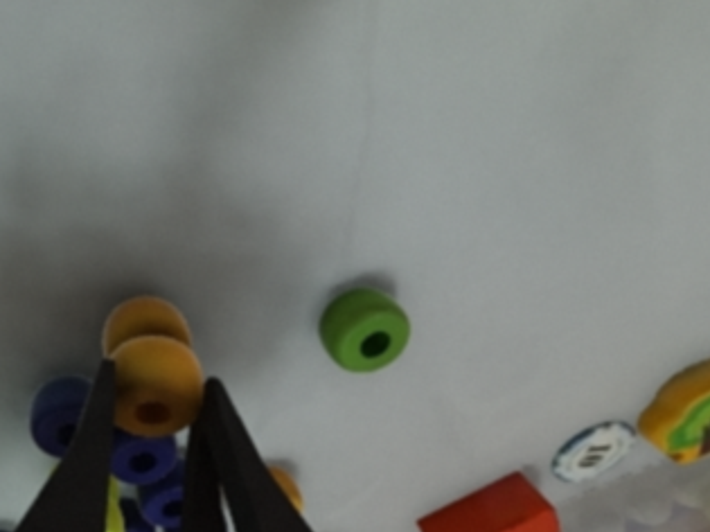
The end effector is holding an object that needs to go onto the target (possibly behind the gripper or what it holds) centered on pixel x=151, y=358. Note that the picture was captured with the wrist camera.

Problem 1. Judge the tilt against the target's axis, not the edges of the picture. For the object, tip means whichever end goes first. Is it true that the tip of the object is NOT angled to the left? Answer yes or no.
yes

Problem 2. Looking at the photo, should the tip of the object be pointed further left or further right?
It should be pointed further left.

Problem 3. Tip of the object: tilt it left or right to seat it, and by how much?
Left by 11.8°

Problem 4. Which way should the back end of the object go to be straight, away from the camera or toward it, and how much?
Toward the camera, 10.6 degrees.

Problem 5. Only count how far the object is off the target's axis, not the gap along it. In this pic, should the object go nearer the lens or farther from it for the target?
Farther
